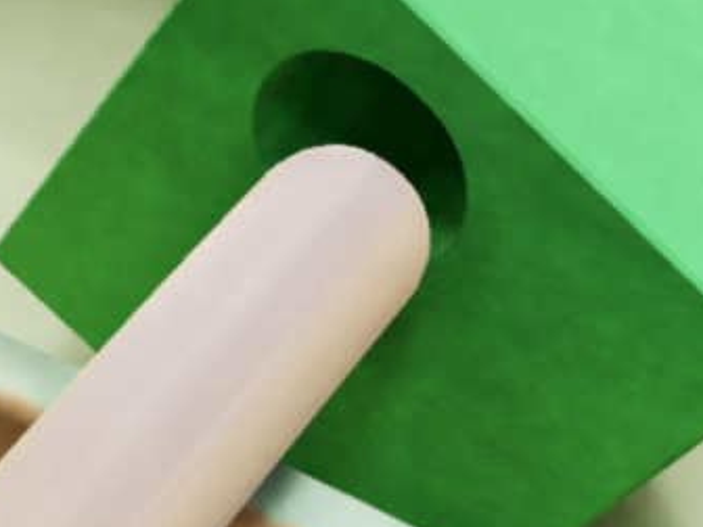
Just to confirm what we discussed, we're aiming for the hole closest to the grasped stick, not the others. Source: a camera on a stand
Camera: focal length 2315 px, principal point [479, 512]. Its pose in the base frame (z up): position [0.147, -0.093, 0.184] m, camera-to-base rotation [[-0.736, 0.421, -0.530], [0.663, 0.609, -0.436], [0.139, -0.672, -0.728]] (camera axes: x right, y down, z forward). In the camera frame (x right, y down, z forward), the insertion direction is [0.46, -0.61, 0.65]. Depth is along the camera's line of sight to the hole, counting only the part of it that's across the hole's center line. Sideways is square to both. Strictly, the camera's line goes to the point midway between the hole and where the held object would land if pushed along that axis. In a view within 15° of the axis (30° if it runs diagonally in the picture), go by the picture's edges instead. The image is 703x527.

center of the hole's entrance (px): [358, 161]
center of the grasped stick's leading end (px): [364, 205]
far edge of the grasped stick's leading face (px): [324, 247]
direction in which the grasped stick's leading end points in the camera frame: [0.39, -0.61, 0.69]
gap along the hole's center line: 5.9 mm
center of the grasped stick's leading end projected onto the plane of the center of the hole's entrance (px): [398, 168]
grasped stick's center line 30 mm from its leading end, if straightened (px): [165, 418]
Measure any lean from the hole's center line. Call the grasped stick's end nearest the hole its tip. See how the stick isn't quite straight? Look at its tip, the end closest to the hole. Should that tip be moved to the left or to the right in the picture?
Right
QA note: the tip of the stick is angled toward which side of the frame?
Left
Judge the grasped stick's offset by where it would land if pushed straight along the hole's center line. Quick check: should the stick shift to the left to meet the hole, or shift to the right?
It should shift to the left.
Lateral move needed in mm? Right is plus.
-2.9 mm
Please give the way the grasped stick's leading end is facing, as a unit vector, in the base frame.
[-0.91, -0.42, -0.04]
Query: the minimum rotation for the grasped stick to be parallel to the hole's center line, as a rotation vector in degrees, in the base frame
[-1, 2, -4]
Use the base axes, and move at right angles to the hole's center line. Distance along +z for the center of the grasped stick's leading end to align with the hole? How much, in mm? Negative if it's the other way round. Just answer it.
-1.0
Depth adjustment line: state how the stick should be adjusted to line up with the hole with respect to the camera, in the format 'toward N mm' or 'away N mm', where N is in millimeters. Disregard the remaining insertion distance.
away 2.6 mm
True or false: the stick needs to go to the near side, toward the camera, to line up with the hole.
False
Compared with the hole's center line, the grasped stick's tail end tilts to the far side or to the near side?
near side
